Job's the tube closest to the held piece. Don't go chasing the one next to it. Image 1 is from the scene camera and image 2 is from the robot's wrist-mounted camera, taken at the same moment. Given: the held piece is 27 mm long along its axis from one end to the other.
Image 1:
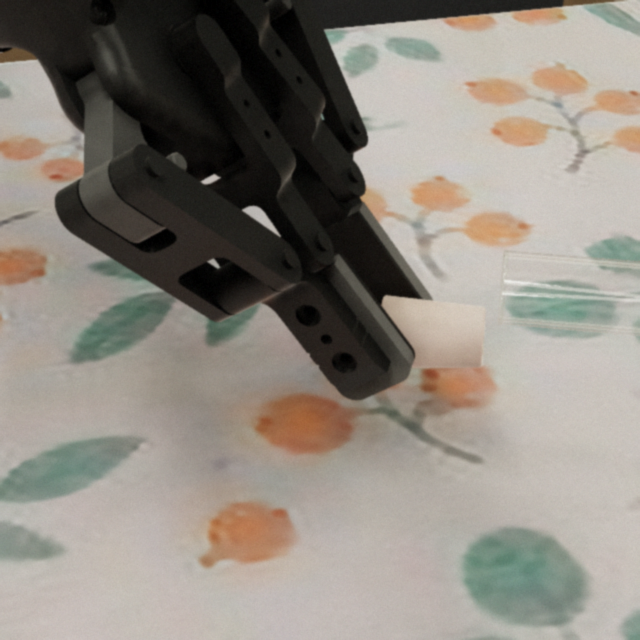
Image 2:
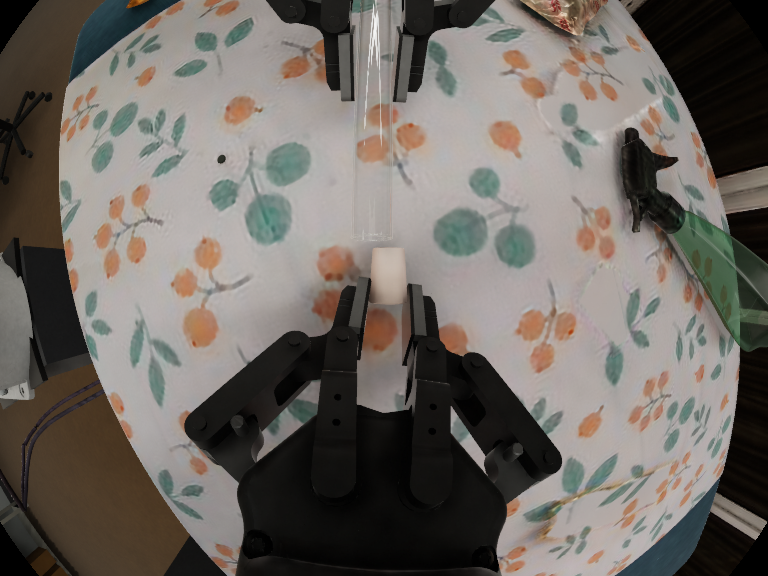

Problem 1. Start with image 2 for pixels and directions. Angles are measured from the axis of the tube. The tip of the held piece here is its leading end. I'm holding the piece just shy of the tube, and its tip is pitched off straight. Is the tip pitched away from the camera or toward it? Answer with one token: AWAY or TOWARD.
TOWARD
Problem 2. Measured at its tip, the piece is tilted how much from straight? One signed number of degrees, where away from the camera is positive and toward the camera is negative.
-2.3°
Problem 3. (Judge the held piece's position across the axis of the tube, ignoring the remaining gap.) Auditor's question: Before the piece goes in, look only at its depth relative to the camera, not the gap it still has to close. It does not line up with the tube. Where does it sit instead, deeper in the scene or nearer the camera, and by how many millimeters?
Deeper in the scene, 11 mm
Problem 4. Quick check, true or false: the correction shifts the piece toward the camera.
True
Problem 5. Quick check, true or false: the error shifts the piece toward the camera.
False
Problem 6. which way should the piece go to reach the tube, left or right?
left
